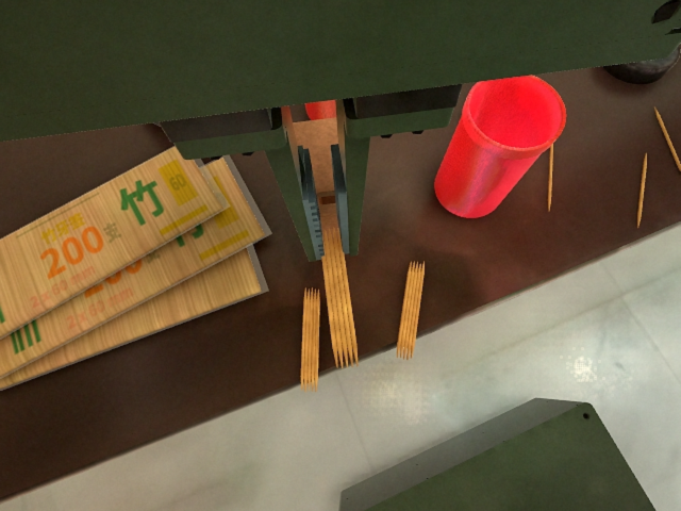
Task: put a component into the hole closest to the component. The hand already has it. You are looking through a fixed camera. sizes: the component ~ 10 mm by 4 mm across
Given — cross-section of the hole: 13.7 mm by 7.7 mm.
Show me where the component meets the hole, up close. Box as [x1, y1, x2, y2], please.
[220, 170, 380, 330]
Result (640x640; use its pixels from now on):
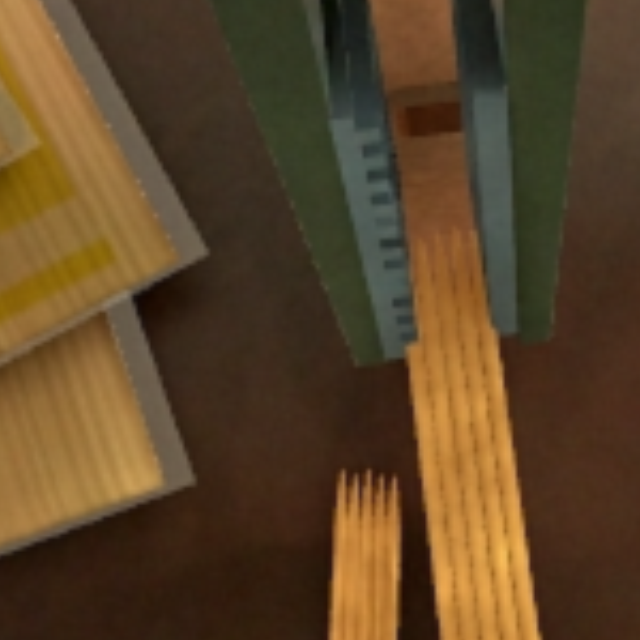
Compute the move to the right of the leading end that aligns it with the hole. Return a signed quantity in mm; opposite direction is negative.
+3.7
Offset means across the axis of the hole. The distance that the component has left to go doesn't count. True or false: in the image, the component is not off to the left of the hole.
False
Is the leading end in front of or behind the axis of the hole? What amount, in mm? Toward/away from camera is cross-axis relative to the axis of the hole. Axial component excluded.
Behind, 0.9 mm
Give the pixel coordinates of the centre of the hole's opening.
(455, 117)
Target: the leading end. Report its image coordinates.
(437, 233)
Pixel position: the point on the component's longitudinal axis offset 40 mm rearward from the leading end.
(482, 583)
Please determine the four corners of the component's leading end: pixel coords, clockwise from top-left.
(397, 234), (474, 223), (476, 233), (400, 243)
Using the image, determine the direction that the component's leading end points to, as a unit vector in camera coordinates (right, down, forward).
[-0.13, -0.94, 0.33]
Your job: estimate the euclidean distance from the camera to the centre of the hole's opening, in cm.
17.0 cm
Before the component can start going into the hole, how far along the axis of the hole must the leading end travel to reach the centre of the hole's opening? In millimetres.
13.9 mm
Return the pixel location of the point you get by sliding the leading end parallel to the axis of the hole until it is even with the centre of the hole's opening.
(424, 124)
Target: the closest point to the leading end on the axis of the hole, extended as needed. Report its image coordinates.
(469, 226)
